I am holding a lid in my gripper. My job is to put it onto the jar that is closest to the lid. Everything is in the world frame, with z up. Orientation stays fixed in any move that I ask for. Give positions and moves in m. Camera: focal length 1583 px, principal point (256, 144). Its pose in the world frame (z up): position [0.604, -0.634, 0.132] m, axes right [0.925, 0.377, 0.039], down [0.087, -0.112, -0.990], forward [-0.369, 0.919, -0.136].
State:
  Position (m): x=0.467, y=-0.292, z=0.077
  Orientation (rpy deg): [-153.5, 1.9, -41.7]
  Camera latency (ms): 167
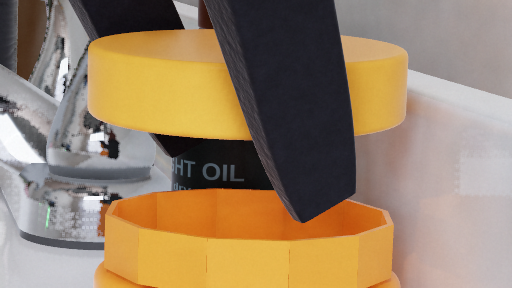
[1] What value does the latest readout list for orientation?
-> [-153.5, 1.9, -41.7]
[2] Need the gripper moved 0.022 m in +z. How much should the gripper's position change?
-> x=0.000, y=0.000, z=0.022
